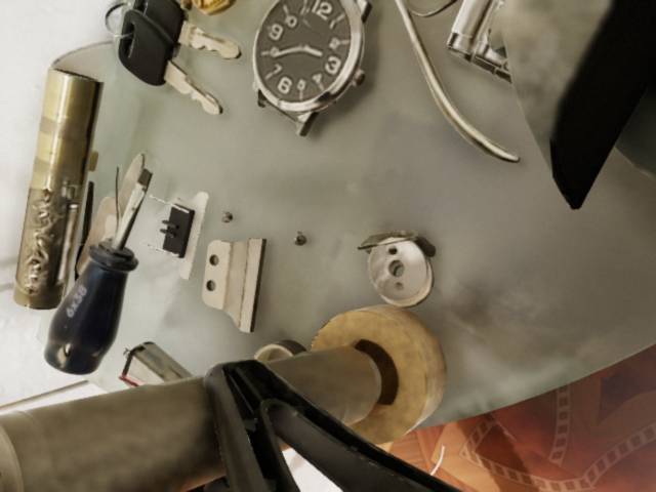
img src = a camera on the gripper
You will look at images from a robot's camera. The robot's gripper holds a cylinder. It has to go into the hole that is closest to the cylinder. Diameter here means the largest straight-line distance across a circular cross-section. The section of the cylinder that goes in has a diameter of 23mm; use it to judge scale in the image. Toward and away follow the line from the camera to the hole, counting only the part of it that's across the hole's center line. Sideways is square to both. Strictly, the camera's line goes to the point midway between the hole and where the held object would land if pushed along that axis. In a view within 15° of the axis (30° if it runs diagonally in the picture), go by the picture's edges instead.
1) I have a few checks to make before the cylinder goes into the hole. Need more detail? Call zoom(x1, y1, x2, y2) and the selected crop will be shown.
zoom(100, 132, 460, 492)
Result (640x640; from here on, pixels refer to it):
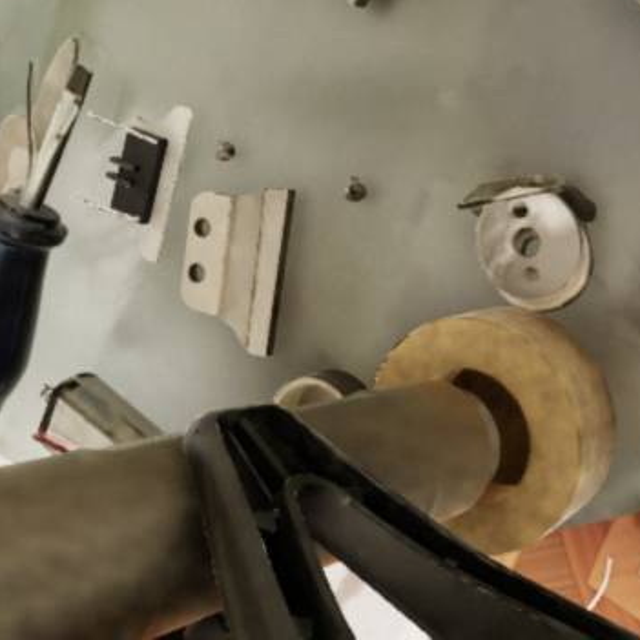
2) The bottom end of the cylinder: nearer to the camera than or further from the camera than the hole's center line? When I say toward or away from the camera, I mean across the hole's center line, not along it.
Further
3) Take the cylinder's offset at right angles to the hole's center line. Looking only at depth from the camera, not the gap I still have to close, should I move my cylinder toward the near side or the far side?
Toward the near side.
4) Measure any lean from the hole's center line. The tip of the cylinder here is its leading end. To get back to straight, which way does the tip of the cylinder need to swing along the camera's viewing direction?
Away from the camera
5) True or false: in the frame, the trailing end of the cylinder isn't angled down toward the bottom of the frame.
True
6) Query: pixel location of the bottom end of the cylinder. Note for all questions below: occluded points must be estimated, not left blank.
(454, 441)
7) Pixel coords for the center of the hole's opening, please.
(466, 436)
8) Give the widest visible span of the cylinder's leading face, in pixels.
113 px
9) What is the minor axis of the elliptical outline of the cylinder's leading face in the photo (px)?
89 px
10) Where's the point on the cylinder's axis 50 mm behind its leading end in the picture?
(248, 504)
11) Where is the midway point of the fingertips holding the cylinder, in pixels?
(182, 483)
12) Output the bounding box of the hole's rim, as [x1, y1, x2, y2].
[407, 368, 530, 505]
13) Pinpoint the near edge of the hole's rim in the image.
(522, 410)
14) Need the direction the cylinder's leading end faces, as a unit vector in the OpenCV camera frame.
[0.59, 0.02, 0.81]
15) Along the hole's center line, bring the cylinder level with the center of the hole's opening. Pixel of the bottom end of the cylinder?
(457, 439)
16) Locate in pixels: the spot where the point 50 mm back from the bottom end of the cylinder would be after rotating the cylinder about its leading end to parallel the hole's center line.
(277, 523)
